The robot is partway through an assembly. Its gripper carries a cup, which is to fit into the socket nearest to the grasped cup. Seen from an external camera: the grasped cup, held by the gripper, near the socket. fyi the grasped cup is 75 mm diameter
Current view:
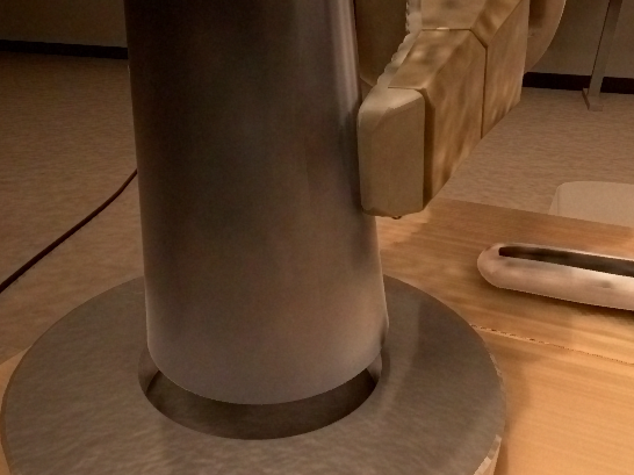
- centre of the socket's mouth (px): (261, 353)
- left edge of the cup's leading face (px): (149, 329)
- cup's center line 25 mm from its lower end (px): (262, 251)
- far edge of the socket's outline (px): (261, 295)
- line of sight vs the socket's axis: 55°
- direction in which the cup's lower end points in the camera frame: [0.03, 0.85, 0.53]
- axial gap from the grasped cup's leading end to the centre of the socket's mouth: 10.3 mm
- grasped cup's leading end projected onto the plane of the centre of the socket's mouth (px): (269, 347)
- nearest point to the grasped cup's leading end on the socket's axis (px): (260, 326)

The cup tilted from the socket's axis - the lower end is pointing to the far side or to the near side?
far side

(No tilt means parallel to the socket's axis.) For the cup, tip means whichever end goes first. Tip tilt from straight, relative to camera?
4° away from the camera.

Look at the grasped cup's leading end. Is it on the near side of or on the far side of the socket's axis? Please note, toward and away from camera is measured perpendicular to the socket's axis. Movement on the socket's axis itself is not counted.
far side

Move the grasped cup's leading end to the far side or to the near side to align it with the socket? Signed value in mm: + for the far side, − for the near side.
-3.4

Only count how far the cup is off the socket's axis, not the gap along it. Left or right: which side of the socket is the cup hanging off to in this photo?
right

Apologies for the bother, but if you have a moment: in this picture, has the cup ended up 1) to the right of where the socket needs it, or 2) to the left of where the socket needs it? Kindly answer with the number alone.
1

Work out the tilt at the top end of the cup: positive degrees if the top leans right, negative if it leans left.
-3°
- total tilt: 5°
